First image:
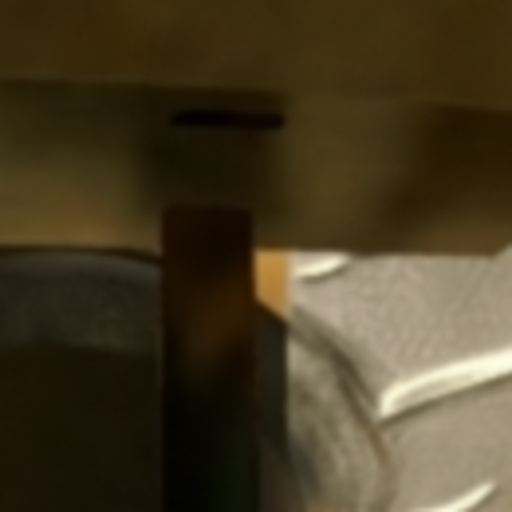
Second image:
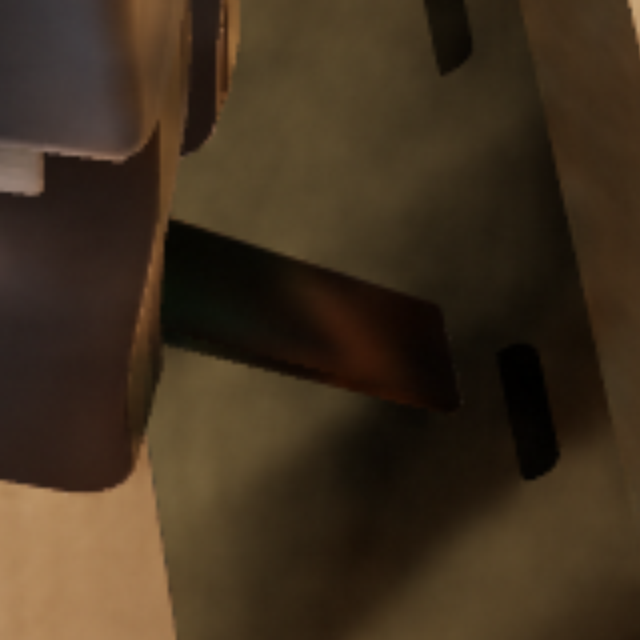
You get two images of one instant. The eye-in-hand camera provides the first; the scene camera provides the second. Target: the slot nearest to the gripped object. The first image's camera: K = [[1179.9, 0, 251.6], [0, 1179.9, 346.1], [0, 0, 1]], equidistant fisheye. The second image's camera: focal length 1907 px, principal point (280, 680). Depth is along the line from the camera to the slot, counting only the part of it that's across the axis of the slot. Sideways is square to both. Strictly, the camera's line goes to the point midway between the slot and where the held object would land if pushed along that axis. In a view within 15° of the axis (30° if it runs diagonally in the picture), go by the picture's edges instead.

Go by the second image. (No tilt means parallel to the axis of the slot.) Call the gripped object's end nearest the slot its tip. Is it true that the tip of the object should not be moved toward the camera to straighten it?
Yes
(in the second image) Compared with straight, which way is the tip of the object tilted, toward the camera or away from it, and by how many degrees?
Toward the camera, 5°
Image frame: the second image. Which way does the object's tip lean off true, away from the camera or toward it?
Toward
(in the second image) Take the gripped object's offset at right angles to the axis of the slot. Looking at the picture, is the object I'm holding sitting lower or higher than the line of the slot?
higher
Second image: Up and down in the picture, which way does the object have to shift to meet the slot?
Down
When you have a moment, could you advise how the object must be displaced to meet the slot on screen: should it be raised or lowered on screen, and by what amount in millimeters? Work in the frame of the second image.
Lowered, 1.2 mm
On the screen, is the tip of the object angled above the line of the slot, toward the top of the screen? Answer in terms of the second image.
Yes
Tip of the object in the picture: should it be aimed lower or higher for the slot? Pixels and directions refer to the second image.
lower
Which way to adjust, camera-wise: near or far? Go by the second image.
Near.
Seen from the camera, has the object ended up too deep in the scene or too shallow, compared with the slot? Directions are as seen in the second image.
Too deep
